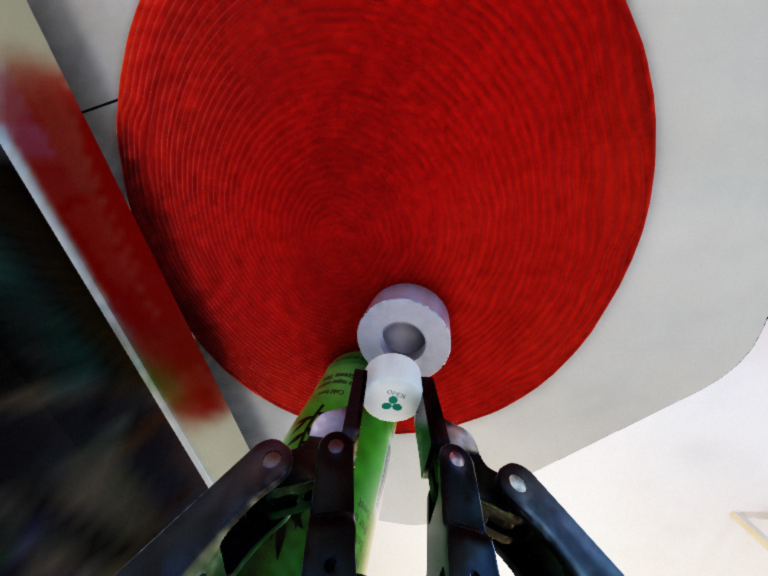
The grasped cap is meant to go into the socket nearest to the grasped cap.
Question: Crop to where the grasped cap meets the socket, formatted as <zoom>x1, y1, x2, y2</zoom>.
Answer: <zoom>320, 280, 460, 420</zoom>
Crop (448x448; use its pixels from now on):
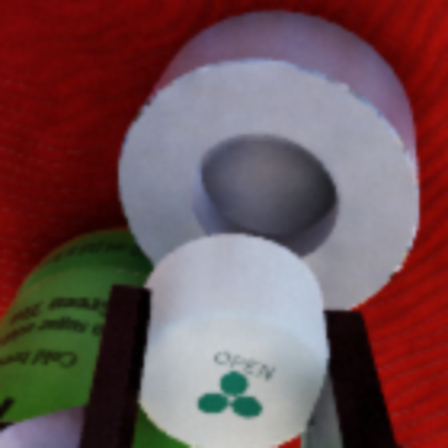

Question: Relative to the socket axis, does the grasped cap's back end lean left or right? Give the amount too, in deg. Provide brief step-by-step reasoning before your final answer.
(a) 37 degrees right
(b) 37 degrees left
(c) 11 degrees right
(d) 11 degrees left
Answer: Leading end at [231, 302]
10 mm back along its center line: [232, 349]
If it were straight, that would be at [220, 345]
The difference has a component of 12.3 px right
At about 6.47 px/mm, that's 12.3 / 6.47 = 1.9 mm
Its back end leans asin(1.9 / 10) = 11° that way, so its leading end points left
Answer: c

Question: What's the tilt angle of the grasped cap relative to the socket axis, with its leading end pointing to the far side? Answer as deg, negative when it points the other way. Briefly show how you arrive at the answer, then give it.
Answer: Leading end at [231, 302]
10 mm back along its center line: [232, 349]
If it were straight, that would be at [220, 345]
The difference has a component of 1.0 px to the far side
At about 4.97 px/mm, that's 1.0 / 4.97 = 0.2 mm
Its back end leans asin(0.2 / 10) = 1° that way, so its leading end points to the near side
Answer: -1

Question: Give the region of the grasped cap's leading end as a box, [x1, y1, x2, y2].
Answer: [142, 230, 321, 368]

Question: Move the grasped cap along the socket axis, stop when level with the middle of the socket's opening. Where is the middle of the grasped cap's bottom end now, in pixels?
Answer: [260, 193]
